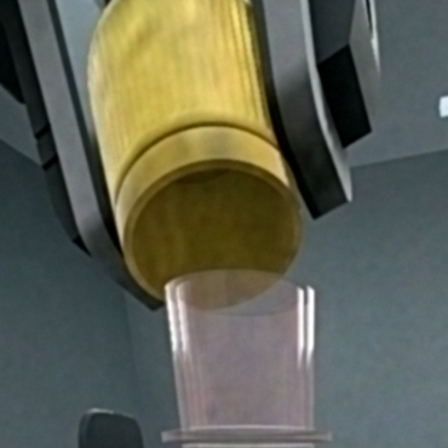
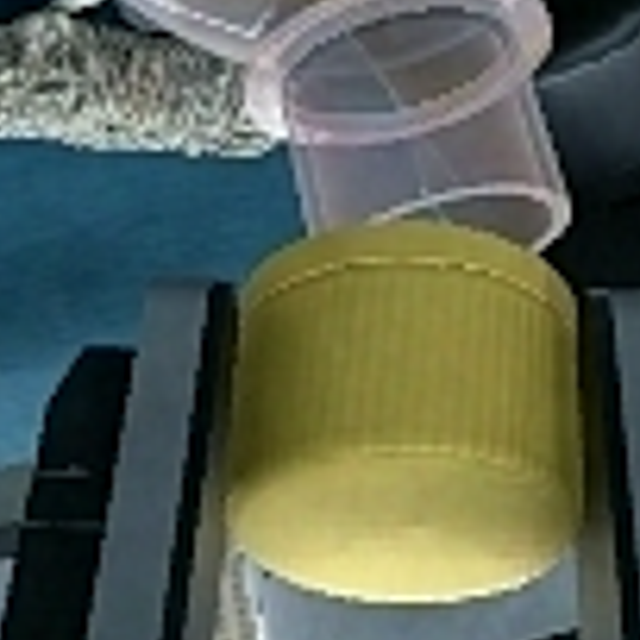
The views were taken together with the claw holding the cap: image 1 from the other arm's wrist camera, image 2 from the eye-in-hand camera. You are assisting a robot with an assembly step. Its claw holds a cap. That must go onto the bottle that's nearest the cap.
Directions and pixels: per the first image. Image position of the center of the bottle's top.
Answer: x=240, y=295
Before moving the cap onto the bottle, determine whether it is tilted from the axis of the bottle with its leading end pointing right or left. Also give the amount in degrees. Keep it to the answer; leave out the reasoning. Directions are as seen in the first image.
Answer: 9° right
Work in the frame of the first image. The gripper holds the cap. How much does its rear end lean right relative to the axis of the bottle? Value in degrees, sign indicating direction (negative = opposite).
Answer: -9
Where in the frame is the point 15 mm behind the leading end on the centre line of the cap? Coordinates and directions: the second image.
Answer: x=403, y=474
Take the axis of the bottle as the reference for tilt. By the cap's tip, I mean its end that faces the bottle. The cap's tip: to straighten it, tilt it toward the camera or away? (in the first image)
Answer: Away, by 17°.
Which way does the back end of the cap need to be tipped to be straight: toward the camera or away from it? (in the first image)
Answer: The back end needs to be tipped toward the camera.
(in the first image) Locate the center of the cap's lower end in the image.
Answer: x=214, y=248
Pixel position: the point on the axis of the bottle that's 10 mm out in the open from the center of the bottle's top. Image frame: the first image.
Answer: x=235, y=208
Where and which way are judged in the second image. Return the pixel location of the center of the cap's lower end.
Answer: x=408, y=316
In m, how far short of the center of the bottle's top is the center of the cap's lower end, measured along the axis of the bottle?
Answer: 0.0067 m
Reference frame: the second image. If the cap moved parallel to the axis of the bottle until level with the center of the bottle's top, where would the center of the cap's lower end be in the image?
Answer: x=391, y=248
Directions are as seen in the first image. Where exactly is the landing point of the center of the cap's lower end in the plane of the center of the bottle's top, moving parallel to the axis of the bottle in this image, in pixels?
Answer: x=218, y=302
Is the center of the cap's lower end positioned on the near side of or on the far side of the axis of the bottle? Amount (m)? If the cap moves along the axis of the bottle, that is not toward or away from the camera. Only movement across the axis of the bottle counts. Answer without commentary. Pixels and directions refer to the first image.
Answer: 0.0047 m to the far side
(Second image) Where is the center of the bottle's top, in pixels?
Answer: x=445, y=245
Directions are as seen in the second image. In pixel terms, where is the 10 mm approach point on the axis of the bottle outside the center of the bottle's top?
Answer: x=473, y=346
